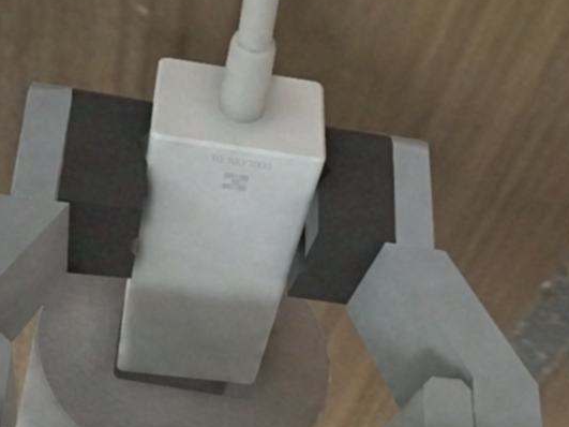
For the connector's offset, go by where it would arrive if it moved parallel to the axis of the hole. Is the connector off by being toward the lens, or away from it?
Toward the lens, 0.6 mm.

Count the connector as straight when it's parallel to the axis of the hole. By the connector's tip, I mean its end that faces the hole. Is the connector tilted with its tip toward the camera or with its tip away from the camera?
It's tilted 2° with its tip away from the camera.

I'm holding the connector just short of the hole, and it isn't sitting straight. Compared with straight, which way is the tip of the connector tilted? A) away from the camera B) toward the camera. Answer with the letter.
A

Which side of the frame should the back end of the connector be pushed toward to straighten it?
Right
